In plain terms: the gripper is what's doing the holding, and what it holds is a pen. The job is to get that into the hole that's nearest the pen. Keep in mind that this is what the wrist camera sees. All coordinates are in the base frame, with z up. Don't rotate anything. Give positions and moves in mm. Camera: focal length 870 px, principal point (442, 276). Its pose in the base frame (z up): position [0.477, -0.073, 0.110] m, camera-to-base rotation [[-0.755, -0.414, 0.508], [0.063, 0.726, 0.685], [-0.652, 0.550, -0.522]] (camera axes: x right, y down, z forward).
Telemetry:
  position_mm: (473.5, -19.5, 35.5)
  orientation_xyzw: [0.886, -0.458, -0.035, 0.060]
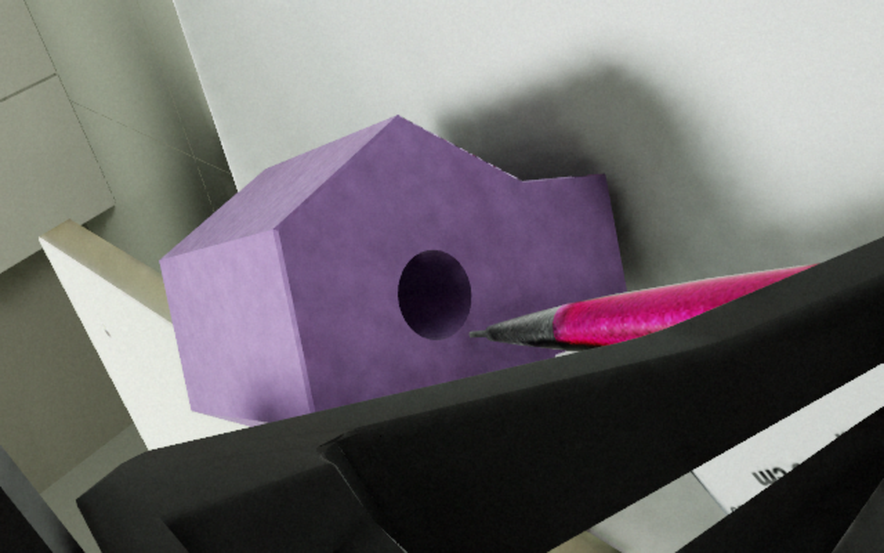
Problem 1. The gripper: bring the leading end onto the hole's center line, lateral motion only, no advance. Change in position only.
(4.8, -6.9, 1.4)
